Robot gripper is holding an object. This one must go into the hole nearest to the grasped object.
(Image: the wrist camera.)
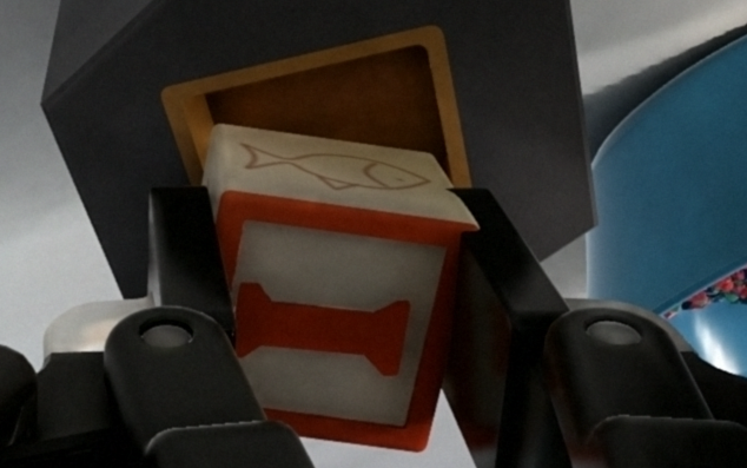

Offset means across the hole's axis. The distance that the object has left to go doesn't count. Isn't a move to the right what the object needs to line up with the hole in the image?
Yes
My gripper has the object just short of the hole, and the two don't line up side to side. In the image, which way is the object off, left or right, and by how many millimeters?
Left, 3.9 mm
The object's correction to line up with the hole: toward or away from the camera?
Toward
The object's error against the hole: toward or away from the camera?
Away
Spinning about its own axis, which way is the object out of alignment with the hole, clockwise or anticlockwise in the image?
It's out clockwise.
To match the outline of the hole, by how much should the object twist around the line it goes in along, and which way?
Anticlockwise, 25°.
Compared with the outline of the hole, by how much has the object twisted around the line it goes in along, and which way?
Clockwise, 25°.
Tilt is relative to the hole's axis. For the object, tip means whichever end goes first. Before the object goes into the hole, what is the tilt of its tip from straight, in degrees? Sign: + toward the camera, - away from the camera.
-20°
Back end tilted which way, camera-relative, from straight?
Toward the camera.
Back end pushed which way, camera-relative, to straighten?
Away from the camera.
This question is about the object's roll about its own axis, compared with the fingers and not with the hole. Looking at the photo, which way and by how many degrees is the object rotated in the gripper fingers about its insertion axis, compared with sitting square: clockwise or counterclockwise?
clockwise, 7°
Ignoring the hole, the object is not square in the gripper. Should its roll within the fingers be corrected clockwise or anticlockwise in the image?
Anticlockwise
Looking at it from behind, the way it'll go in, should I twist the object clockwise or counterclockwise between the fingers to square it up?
counterclockwise
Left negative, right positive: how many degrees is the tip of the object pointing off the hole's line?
-5°
